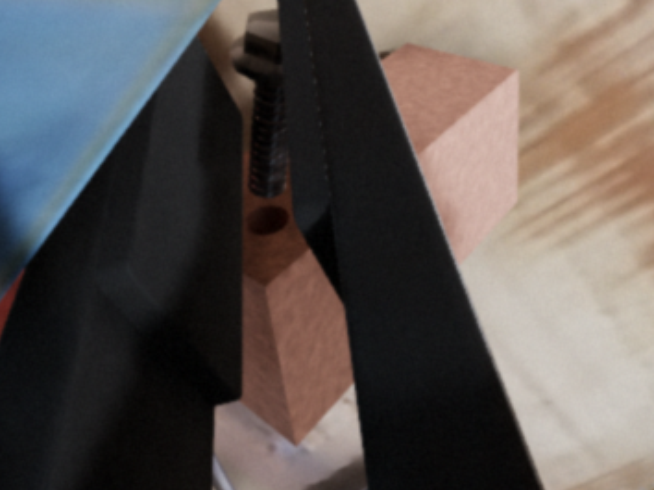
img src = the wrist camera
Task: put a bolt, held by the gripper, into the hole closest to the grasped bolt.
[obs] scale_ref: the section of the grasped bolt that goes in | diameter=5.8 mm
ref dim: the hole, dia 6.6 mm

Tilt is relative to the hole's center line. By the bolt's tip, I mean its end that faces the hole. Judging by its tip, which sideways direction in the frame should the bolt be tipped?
Right

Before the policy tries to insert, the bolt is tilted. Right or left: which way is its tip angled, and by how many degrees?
Left, 11 degrees

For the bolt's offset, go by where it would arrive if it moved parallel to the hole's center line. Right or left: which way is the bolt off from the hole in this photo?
It's off to the right.

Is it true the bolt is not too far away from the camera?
No

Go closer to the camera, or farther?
Closer.

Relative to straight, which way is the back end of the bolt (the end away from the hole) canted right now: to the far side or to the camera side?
Camera side
